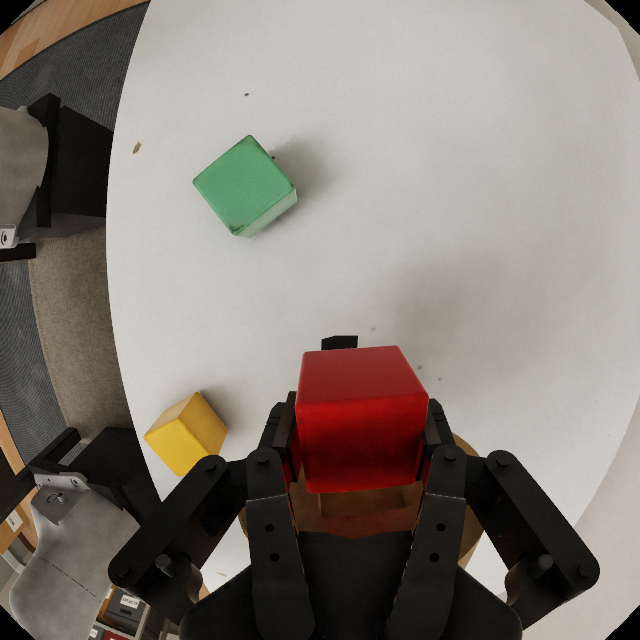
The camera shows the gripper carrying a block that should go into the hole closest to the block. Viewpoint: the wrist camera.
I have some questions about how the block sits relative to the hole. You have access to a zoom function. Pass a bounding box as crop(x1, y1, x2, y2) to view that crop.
crop(250, 330, 480, 560)
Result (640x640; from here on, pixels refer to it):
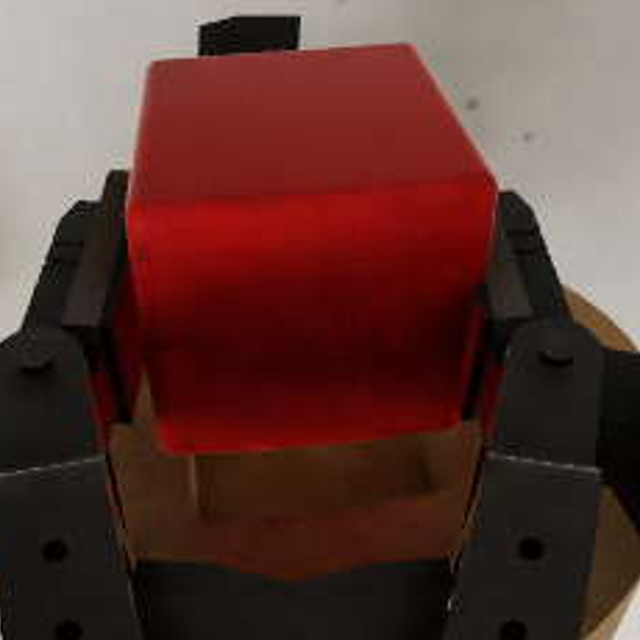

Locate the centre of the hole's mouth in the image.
(320, 409)

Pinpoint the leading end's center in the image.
(299, 350)

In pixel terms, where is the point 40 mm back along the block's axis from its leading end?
(297, 155)

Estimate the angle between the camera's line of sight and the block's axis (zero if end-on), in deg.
46 deg

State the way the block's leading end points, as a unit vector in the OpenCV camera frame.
[0.07, 0.95, 0.30]

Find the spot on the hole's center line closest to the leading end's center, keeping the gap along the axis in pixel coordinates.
(320, 348)

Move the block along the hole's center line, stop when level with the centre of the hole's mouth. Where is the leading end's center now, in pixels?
(300, 411)

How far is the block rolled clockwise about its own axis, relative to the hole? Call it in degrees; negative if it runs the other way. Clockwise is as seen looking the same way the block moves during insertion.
+3

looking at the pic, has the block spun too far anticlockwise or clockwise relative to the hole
clockwise

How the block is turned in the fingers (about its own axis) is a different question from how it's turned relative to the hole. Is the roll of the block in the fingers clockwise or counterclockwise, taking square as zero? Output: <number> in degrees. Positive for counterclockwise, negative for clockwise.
+5

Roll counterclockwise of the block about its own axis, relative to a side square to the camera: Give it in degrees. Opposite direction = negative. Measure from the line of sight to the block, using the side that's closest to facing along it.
+6

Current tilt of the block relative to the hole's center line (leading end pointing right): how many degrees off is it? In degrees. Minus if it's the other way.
-1

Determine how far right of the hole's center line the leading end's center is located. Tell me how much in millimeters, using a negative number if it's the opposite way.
-4

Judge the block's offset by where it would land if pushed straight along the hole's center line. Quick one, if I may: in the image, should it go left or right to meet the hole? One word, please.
right

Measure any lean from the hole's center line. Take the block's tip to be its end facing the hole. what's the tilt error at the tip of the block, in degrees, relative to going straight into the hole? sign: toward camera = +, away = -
-4°

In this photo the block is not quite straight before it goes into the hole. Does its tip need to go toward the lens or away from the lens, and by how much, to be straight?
Toward the lens, 4°
